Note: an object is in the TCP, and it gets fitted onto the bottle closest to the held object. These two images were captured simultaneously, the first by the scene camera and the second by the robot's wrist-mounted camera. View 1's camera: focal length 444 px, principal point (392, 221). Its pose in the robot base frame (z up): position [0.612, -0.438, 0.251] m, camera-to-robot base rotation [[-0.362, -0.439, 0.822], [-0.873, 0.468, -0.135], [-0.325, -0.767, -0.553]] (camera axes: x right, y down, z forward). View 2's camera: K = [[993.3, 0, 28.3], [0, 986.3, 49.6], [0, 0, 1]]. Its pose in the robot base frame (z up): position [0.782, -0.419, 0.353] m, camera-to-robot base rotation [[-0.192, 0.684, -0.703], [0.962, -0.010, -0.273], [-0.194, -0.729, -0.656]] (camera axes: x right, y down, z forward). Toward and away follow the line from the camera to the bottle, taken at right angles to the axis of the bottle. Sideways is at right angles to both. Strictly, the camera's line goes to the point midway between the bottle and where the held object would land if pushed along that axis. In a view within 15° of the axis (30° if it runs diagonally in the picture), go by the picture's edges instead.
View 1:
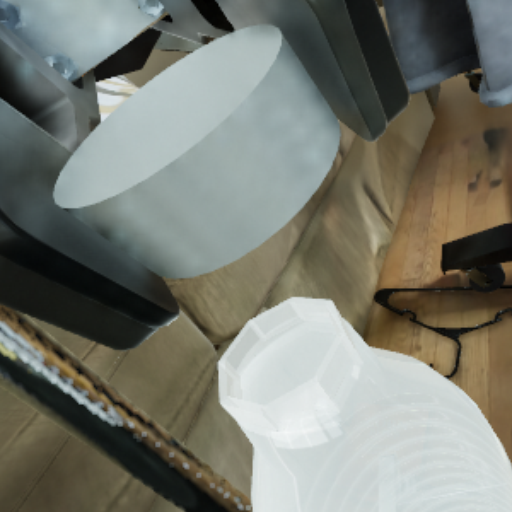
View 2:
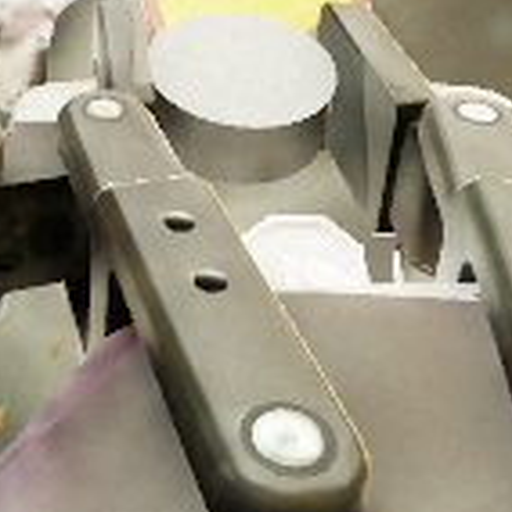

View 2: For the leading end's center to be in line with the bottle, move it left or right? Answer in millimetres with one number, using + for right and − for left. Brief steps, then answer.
Leading end at (231, 121), bottle at (297, 266)
Gap along the axis ≈ 32.6 mm
Pushed straight on, it lands at (241, 239)
Its miss has a component of 54.6 px left
Scale that way ≈ 5.6 px/mm
Offset = 54.6 / 5.6 = 9.8 mm
Answer: +9.8

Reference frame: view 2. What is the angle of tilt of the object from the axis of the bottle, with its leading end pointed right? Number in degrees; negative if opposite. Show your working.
Leading end at (231, 121)
10 mm back along its center line: (238, 74)
If it were straight, that would be at (227, 78)
The difference has a component of 11.2 px right
At about 6.42 px/mm, that's 11.2 / 6.42 = 1.7 mm
Its back end leans asin(1.7 / 10) = 10° that way, so its leading end points left
Answer: -10

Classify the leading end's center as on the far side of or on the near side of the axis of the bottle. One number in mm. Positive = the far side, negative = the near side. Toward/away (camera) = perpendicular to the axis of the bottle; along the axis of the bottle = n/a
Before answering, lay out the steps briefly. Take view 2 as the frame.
View 2: leading end at (231, 121), bottle at (297, 266)
View 1: leading end at (239, 180), bottle at (279, 348)
Let g be the gap along the axis, d the offset away from view 2's camera, and s the offset to the right in view 2
s ≈ -9.8 mm
In view 2 it looks 23.2 mm out along the axis: 0.57 g + 0.82 d + 0.04 s = 23.2
In view 1 it looks 19.9 mm out along the axis: 0.77 g - 0.63 d + 0.13 s = 19.9
Solving: g = 32.5 mm, d = 6.2 mm
Answer: +6.2

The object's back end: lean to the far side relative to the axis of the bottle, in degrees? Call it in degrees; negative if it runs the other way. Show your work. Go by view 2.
If it were straight, the object would be seen about 43° from end-on
It's seen about 49° from end-on
Its back end leans 49 - 43 = 6° to the far side, so its leading end points to the near side
Answer: +6

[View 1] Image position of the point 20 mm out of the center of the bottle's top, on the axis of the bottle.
(217, 266)

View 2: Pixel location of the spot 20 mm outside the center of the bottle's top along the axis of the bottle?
(295, 196)

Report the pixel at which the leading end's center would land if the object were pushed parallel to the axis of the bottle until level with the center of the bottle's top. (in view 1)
(339, 338)
